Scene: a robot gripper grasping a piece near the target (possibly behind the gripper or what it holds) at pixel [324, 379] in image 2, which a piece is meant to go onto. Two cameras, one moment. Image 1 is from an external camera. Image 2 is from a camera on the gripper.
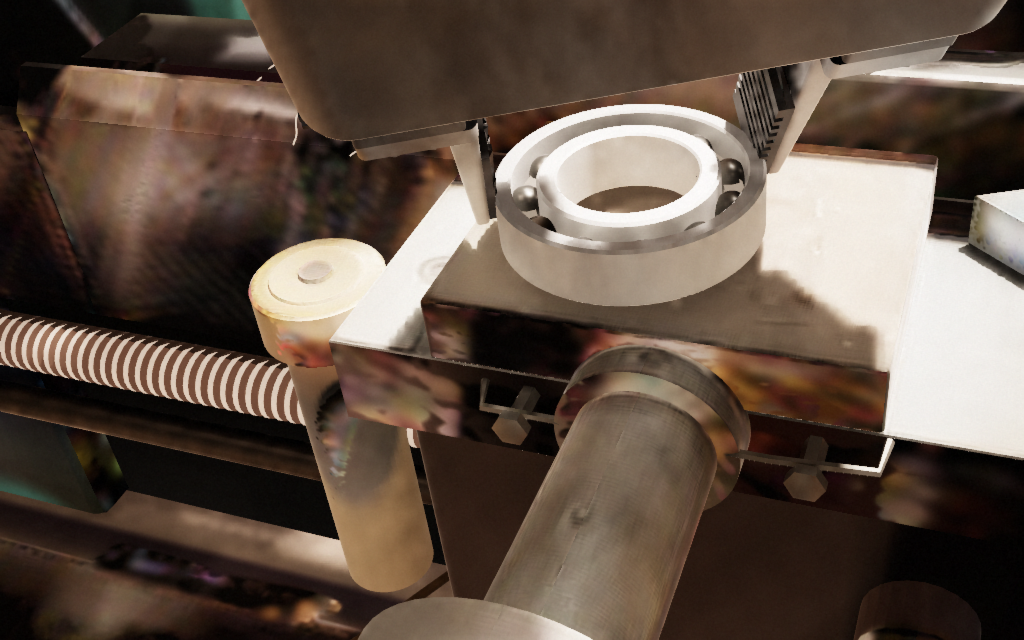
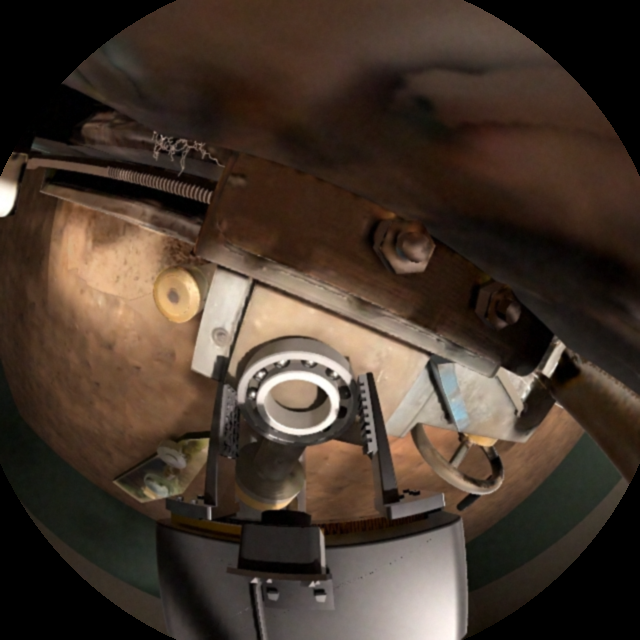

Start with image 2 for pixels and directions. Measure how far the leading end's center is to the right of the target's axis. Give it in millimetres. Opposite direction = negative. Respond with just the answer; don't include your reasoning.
-15.7

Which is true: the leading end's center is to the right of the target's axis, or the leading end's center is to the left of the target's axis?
left

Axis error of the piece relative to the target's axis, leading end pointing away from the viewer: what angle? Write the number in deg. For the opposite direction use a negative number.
-1

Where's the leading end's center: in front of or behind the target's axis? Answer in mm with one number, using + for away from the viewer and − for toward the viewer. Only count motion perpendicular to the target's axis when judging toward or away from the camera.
4.0

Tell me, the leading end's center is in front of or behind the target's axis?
behind
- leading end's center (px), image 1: (631, 225)
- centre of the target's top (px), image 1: (688, 225)
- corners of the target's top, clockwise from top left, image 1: (544, 120), (939, 155), (891, 373), (416, 301)
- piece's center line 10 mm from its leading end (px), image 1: (629, 193)
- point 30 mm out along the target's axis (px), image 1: (685, 127)
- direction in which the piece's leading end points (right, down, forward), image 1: [0.12, 0.77, 0.63]
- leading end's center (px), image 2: (299, 389)
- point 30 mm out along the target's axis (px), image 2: (327, 410)
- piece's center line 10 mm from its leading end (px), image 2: (298, 399)
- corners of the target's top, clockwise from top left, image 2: (259, 270), (438, 346), (368, 448), (218, 402)
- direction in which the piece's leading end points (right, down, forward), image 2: [-0.03, -0.34, 0.94]
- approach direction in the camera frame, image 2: [-0.03, -0.32, 0.95]
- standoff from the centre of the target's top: 4.7 mm
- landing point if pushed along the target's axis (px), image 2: (299, 385)
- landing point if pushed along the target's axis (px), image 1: (632, 239)

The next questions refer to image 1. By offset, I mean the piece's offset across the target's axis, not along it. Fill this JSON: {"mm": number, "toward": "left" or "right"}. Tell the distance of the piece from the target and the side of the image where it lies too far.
{"mm": 15.2, "toward": "left"}

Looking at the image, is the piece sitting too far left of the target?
Yes
